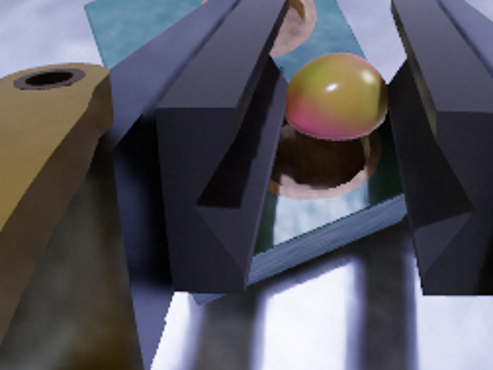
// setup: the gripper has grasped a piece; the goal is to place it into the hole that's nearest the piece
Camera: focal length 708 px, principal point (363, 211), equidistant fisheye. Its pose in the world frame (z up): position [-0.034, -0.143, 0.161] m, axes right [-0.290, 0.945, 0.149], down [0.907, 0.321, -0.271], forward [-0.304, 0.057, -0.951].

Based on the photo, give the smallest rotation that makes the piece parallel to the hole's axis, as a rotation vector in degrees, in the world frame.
[7, 6, 0]
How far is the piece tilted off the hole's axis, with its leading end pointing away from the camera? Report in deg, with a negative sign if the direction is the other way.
-5
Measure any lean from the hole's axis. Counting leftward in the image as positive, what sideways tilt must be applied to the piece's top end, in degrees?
8°
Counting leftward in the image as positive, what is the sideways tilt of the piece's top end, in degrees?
-8°
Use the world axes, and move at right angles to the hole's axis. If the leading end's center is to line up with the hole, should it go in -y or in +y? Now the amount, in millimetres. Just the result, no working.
0.7 mm -y
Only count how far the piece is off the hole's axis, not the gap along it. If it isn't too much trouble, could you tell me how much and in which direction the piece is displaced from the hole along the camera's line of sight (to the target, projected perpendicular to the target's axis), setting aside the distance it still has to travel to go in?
5.1 mm away from the camera
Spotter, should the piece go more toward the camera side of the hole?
Yes
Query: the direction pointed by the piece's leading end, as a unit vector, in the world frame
[0.10, -0.13, -0.99]
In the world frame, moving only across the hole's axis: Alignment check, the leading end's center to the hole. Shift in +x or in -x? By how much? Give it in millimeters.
5.2 mm +x
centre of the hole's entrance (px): (315, 149)
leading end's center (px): (333, 105)
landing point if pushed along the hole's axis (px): (327, 127)
